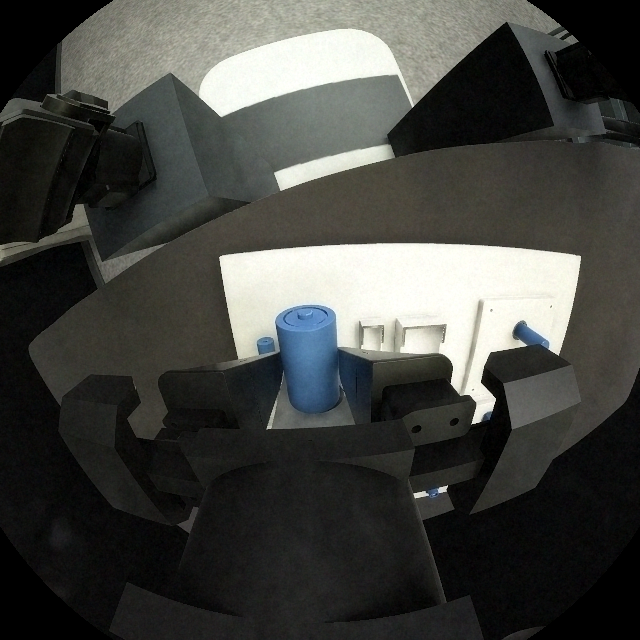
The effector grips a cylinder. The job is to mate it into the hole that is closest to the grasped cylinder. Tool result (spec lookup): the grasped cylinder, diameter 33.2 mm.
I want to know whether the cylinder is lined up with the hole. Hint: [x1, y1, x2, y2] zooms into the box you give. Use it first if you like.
[210, 260, 410, 460]
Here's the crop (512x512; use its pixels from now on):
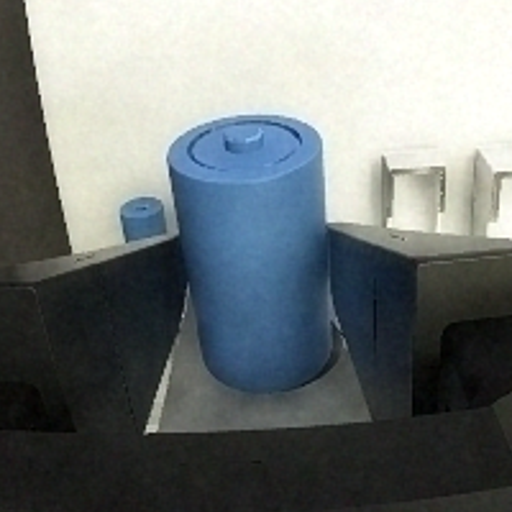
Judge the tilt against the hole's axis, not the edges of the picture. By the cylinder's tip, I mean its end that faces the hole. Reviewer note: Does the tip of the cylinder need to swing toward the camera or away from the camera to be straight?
The tip needs to swing 3.6° toward the camera.
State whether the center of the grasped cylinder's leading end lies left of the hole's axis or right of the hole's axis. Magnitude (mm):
2 mm left
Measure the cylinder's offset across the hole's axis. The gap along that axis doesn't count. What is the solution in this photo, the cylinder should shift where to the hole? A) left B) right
B
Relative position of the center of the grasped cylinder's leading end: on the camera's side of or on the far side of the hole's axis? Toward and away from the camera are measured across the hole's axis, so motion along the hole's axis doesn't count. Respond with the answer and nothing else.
camera's side
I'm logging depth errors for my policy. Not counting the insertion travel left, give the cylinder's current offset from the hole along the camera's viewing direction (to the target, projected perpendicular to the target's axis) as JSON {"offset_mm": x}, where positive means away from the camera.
{"offset_mm": -3}
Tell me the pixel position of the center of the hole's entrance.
(273, 345)
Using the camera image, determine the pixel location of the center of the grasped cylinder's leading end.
(266, 348)
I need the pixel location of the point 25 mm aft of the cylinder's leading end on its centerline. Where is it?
(258, 270)
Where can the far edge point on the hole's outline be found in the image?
(267, 305)
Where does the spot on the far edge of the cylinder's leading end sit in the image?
(261, 308)
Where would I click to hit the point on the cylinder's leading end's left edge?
(202, 355)
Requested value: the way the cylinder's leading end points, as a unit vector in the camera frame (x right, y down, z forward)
[0.07, 0.90, 0.44]
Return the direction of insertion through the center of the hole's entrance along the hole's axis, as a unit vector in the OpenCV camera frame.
[0.09, 0.92, 0.38]
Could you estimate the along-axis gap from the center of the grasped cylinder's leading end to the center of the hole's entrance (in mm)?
2
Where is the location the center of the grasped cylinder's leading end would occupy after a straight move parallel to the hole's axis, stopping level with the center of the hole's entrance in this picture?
(267, 354)
